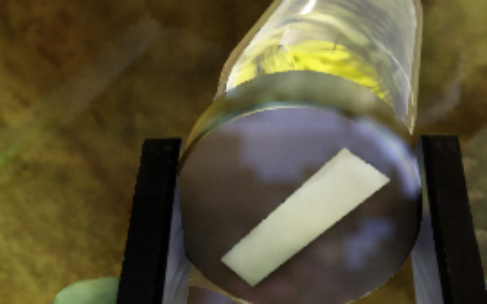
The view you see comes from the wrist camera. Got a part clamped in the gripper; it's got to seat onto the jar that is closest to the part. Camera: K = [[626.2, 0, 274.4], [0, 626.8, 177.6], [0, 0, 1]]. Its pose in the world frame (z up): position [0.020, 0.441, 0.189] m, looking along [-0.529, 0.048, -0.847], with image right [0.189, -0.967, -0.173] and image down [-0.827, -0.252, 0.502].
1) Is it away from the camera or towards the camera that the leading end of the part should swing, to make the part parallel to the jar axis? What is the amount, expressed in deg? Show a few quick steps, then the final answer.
If it were straight, the part would be seen about 32° from end-on
It's seen about 31° from end-on
Its tail end leans 32 - 31 = 1° towards the camera, so its leading end points away from the camera
Final answer: towards, 1°
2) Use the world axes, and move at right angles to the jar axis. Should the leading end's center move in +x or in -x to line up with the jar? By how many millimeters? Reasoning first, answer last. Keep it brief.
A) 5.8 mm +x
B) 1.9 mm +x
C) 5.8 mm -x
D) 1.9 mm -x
Move right ≈ -1.3 mm, along [-0.03, -1.00, 0.00]
Move away from the camera ≈ -5.8 mm, along [-1.00, 0.03, 0.00]
x: -1.3 × -0.03 + -5.8 × -1.0 = 5.8 mm
Final answer: A
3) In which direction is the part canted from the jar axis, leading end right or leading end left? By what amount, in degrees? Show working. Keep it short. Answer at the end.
Leading end at (299, 180)
10 mm back along its center line: (297, 208)
If it were straight, that would be at (291, 208)
The difference has a component of 5.7 px right
At about 5.56 px/mm, that's 5.7 / 5.56 = 1.0 mm
Its tail end leans asin(1.0 / 10) = 6° that way, so its leading end points left
Final answer: left, 6°
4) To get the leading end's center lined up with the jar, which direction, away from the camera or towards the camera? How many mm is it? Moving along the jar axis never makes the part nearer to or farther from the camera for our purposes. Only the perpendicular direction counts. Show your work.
Leading end at (299, 180), jar at (304, 141)
Gap along the axis ≈ 5.0 mm
Pushed straight on, it lands at (303, 167)
Its miss has a component of 25.8 px away from the camera
Scale that way ≈ 4.41 px/mm
Offset = 25.8 / 4.41 = 5.9 mm
Final answer: towards, 5.9 mm
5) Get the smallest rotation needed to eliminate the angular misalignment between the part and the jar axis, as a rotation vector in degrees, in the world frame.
[-6, -1, 0]
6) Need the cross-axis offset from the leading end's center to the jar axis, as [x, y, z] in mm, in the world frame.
[5.9, 1.1, 0.0]
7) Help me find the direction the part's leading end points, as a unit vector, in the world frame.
[-0.02, 0.10, -0.99]
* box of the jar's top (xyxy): [207, 44, 405, 223]
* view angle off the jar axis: 28°
